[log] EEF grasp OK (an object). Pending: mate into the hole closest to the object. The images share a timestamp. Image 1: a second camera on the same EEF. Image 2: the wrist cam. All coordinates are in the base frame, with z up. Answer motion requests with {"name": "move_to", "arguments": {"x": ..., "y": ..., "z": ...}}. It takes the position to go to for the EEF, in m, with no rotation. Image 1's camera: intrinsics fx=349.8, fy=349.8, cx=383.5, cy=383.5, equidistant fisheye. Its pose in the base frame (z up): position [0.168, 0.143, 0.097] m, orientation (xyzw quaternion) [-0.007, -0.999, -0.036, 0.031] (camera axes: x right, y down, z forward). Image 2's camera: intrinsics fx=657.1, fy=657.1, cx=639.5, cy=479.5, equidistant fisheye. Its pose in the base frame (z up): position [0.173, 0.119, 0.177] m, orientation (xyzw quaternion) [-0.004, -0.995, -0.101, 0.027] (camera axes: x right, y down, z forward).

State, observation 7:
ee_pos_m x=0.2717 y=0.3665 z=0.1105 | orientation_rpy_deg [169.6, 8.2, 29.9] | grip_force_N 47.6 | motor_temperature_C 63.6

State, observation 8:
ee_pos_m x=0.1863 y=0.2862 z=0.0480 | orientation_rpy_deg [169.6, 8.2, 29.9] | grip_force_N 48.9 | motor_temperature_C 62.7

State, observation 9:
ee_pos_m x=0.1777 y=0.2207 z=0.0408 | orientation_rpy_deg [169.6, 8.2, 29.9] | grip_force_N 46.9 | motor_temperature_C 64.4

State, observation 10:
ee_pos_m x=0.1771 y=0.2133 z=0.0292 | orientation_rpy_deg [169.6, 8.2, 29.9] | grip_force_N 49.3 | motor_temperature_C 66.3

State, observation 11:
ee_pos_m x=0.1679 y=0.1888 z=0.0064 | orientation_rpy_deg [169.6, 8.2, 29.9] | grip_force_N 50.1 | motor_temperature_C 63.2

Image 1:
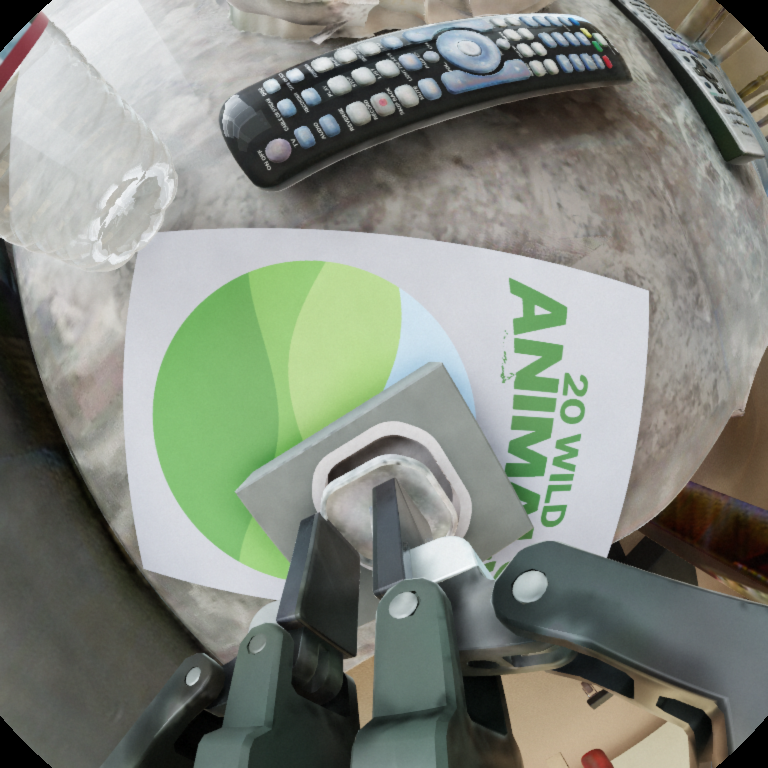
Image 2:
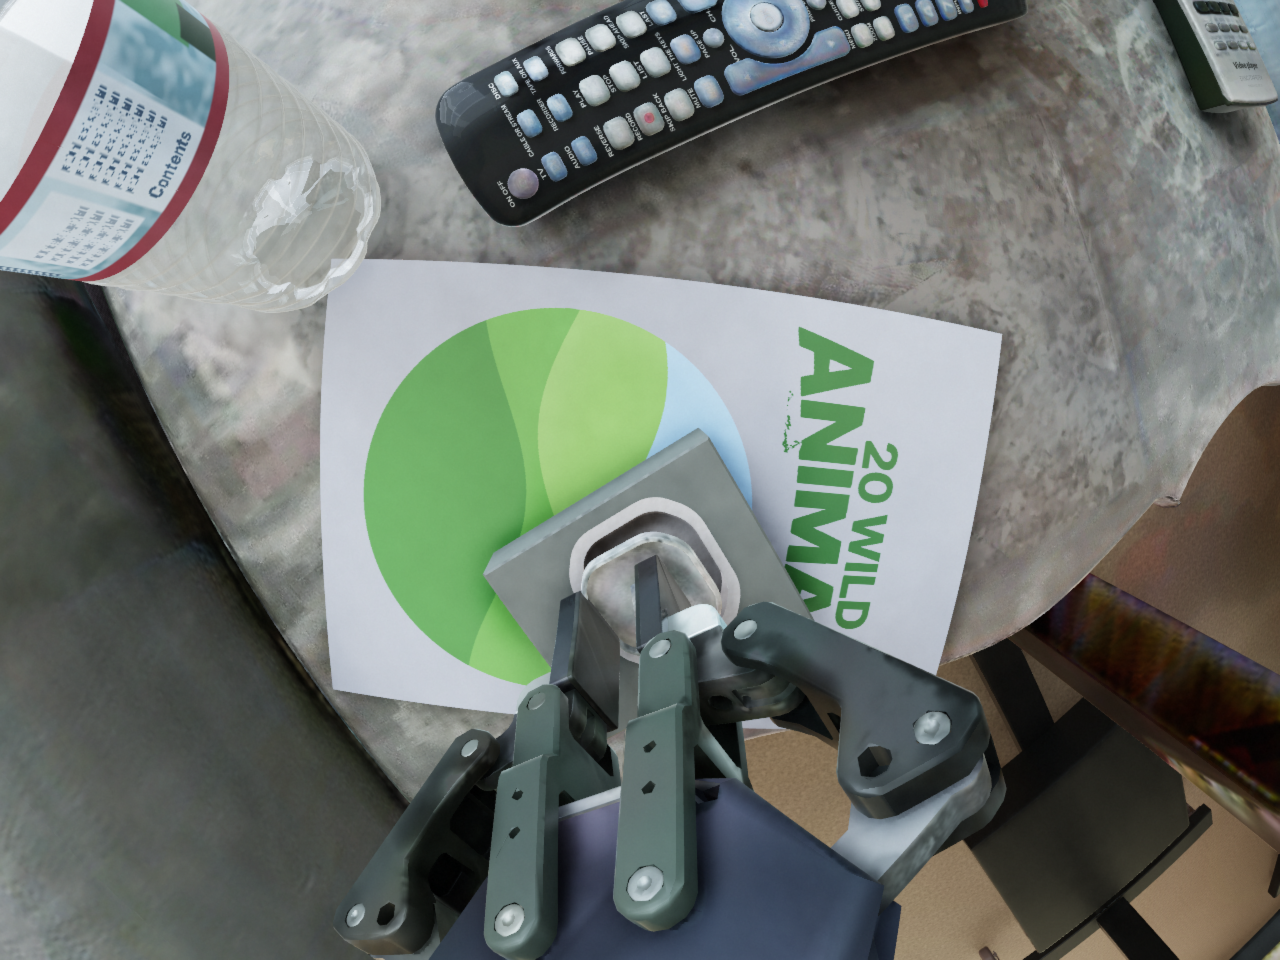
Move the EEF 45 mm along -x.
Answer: {"name": "move_to", "arguments": {"x": 0.1229, "y": 0.1888, "z": 0.0064}}
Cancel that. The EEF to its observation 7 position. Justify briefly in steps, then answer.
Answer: Now at x=0.1679 y=0.1888 z=0.0064
Move by x=0.1038 y=0.1777 z=0.1041
x: 0.1679 + 0.1038 = 0.2717
y: 0.1888 + 0.1777 = 0.3665
z: 0.0064 + 0.1041 = 0.1105
Answer: {"name": "move_to", "arguments": {"x": 0.2717, "y": 0.3665, "z": 0.1105}}
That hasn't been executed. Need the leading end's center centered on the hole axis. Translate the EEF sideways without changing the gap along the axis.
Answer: {"name": "move_to", "arguments": {"x": 0.1661, "y": 0.1890, "z": 0.0064}}
